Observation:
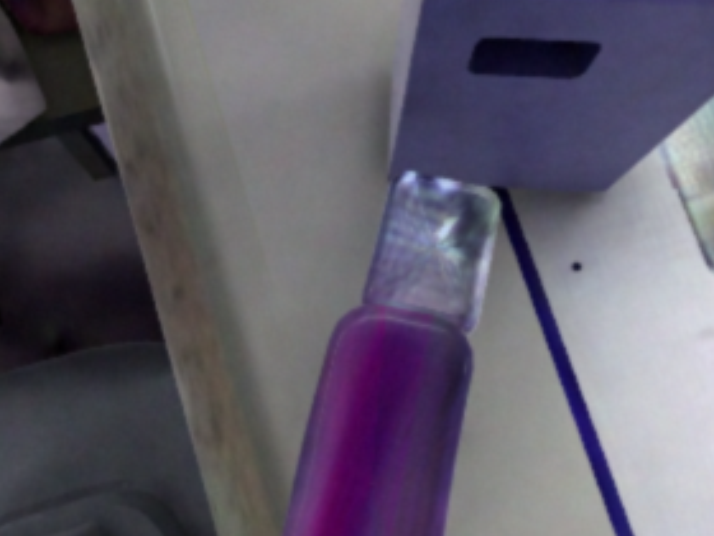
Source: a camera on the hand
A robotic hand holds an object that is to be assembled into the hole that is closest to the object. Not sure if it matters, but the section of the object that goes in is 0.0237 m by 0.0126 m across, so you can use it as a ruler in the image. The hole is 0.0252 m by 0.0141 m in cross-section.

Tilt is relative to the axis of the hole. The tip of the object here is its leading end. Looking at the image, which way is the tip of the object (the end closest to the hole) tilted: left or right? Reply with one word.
right

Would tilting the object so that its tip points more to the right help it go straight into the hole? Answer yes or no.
no

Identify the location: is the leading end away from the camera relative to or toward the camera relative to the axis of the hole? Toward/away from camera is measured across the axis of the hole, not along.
away

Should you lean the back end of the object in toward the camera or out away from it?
away

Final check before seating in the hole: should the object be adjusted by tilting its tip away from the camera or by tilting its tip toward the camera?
It should be adjusted by tilting its tip 8.2° toward the camera.
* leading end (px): (445, 187)
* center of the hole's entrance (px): (531, 59)
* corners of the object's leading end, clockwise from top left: (398, 164), (501, 185), (490, 209), (394, 189)
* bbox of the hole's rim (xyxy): [464, 36, 606, 79]
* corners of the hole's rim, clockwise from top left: (478, 36), (606, 42), (580, 79), (464, 73)
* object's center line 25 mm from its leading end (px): (422, 296)
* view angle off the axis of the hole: 59.8 degrees
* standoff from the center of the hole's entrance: 26.0 mm
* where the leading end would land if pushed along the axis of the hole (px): (448, 75)
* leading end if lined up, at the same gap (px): (531, 177)
